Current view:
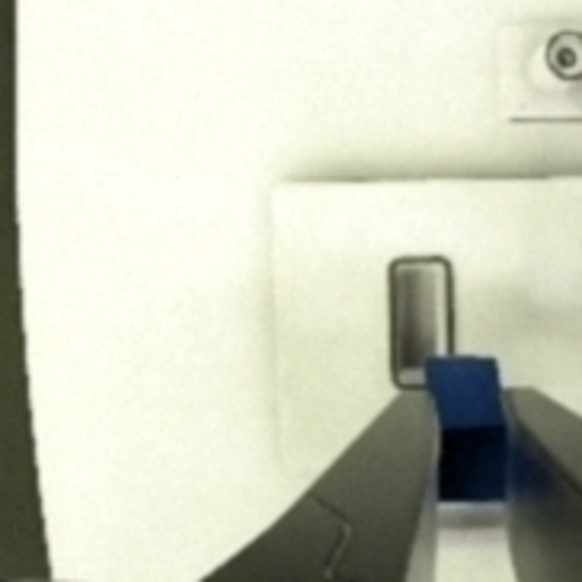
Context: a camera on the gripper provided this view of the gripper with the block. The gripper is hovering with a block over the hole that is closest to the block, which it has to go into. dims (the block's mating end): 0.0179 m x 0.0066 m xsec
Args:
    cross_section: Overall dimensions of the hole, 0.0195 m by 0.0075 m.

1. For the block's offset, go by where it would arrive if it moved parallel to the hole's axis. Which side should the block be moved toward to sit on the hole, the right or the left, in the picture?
left

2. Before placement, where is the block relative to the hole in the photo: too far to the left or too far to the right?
It's too far to the right.

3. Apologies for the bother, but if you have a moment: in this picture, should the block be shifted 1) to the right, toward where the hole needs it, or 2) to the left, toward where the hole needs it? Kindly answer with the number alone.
2

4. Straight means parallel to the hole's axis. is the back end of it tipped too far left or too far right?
left

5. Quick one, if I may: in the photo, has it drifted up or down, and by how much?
Down, 11.0 mm

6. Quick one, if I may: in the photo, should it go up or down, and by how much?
Up, 11.0 mm

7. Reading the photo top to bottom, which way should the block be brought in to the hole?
Toward the top
